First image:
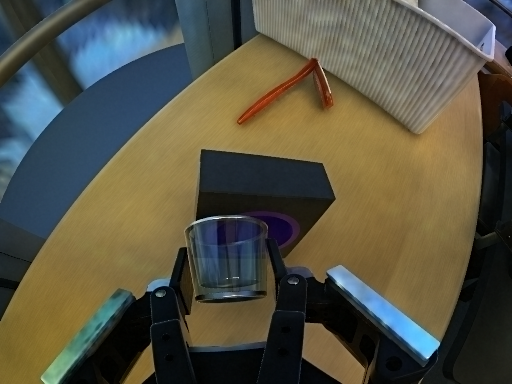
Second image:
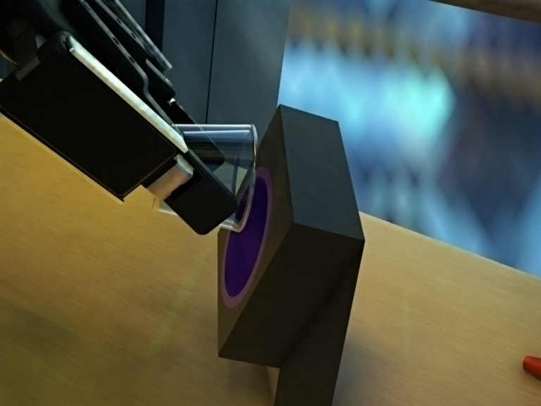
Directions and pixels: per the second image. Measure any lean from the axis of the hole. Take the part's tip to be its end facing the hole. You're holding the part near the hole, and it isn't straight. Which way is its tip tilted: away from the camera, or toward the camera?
toward

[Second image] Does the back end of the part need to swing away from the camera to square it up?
No

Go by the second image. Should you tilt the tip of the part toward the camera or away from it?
away

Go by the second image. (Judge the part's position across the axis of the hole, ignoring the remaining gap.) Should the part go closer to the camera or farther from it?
Closer

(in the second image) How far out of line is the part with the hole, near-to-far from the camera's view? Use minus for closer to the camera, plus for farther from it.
+6 mm

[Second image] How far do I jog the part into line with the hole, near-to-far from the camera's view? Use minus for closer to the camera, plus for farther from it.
-6 mm

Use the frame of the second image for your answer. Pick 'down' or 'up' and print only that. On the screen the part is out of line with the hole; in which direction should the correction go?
down

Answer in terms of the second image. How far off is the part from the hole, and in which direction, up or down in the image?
25 mm up

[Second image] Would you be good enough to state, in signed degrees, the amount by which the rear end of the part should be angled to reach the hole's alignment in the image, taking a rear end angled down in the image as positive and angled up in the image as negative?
-8°

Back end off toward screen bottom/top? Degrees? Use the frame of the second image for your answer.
Toward screen bottom, 8°

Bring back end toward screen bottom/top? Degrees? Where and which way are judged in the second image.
Toward screen top, 8°
